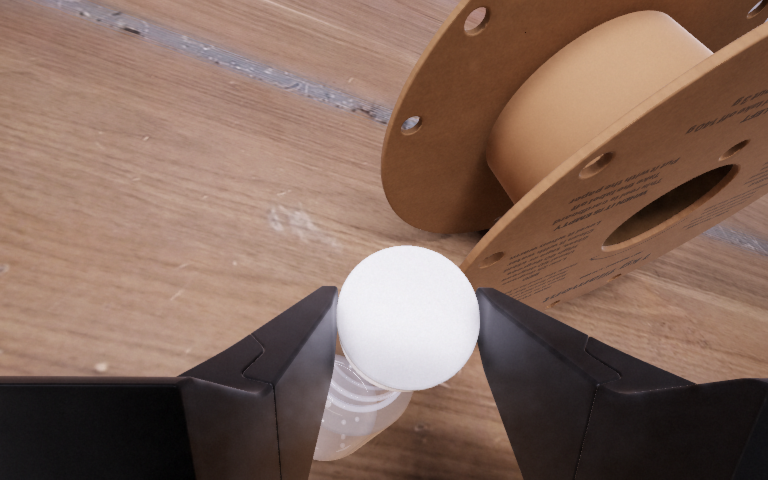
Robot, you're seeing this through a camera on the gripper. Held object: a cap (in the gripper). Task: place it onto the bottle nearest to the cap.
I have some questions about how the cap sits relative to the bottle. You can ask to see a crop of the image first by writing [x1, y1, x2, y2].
[260, 200, 510, 450]
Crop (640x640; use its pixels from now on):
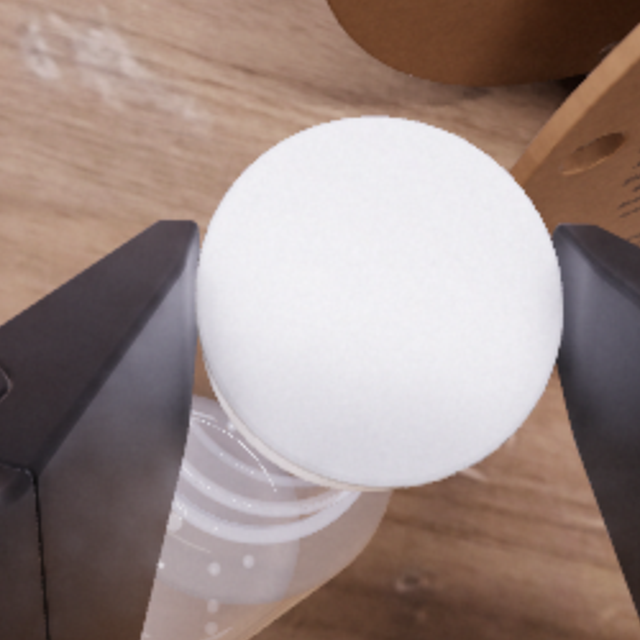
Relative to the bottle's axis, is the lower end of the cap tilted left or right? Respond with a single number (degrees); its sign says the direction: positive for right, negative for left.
13
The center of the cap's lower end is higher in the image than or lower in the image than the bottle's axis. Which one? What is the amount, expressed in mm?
higher, 1.3 mm
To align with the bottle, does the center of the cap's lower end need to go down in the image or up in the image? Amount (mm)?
down, 1.3 mm
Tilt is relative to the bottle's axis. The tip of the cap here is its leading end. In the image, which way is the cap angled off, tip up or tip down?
Tip up
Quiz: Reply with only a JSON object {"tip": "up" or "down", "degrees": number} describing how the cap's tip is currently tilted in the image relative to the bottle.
{"tip": "up", "degrees": 16}
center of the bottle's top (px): (293, 353)
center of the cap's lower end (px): (363, 318)
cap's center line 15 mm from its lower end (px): (378, 295)
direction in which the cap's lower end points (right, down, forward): [-0.06, 0.34, 0.94]
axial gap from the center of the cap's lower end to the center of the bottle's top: 8.5 mm
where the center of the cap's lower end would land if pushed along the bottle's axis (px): (339, 348)
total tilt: 21°
